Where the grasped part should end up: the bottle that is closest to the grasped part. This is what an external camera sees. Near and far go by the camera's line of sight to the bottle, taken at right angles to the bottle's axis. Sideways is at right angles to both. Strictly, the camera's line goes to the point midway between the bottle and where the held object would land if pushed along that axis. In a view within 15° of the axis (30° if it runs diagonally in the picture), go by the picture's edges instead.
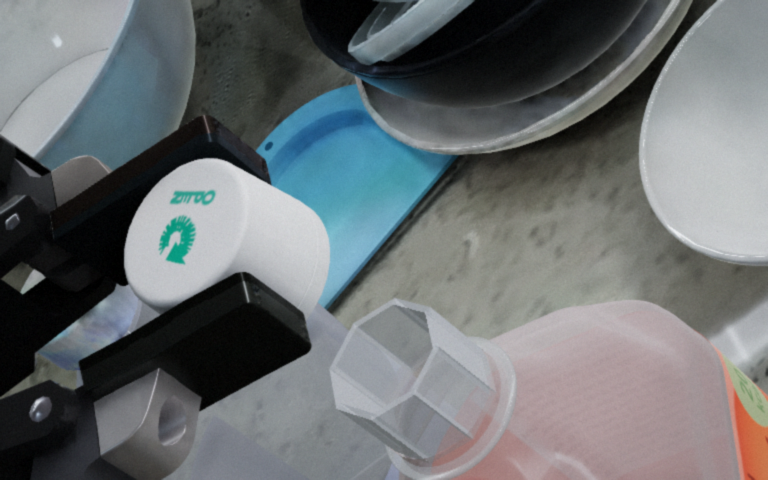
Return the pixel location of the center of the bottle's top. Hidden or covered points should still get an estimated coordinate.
(382, 358)

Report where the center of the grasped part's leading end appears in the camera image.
(262, 279)

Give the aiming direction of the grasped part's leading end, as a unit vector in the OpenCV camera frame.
[0.58, 0.40, 0.71]

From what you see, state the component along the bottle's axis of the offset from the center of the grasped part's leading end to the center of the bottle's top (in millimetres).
32.3

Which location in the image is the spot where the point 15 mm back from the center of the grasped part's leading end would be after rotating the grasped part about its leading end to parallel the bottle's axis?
(210, 240)

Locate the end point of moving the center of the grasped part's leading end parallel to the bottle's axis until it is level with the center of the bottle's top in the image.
(364, 357)

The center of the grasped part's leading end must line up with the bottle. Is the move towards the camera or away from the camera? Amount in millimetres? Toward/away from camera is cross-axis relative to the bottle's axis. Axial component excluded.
4.5 mm towards

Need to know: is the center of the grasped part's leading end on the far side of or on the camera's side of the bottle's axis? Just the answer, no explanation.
Far side

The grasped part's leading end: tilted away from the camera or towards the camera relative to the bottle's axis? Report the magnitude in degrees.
5° away

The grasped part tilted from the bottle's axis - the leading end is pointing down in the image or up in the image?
Up

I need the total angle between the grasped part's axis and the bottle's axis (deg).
7
